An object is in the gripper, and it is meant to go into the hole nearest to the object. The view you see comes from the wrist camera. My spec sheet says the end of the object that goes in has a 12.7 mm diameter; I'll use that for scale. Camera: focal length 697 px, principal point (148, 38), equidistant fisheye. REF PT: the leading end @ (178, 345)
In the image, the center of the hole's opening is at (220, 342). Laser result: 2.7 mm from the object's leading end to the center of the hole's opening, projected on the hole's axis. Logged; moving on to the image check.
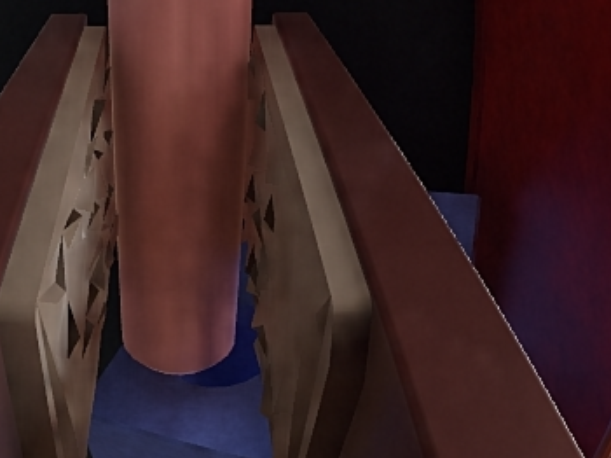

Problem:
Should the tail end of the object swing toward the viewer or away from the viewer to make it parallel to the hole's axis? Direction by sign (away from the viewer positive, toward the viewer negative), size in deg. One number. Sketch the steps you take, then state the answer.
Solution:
If it were straight, the object would be seen about 43° from end-on
It's seen about 50° from end-on
Its tail end leans 50 - 43 = 7° away from the viewer, so its leading end points toward the viewer
Final answer: -7

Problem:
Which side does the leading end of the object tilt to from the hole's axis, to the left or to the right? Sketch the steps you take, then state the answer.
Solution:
Leading end at (178, 345)
30 mm back along its center line: (180, 98)
If it were straight, that would be at (135, 116)
The difference has a component of 47.2 px to the right
At about 10.87 px/mm, that's 47.2 / 10.87 = 4.3 mm
Its tail end leans asin(4.3 / 30) = 8° that way, so its leading end points to the left
Final answer: left

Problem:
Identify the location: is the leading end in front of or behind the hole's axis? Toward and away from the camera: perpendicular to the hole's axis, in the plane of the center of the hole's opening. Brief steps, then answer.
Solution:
Leading end at (178, 345), hole at (220, 342)
Gap along the axis ≈ 2.7 mm
Pushed straight in, it lands at (181, 360)
Its miss has a component of 12.1 px toward the viewer
Scale that way ≈ 6.14 px/mm
Offset = 12.1 / 6.14 = 2.0 mm
Final answer: in front

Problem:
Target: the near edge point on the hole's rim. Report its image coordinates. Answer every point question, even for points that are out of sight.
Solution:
(228, 386)

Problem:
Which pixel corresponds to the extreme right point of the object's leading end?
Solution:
(234, 342)

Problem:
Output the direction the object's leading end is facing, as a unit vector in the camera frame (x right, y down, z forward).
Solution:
[0.01, 0.96, 0.26]

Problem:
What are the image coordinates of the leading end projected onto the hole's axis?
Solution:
(218, 326)
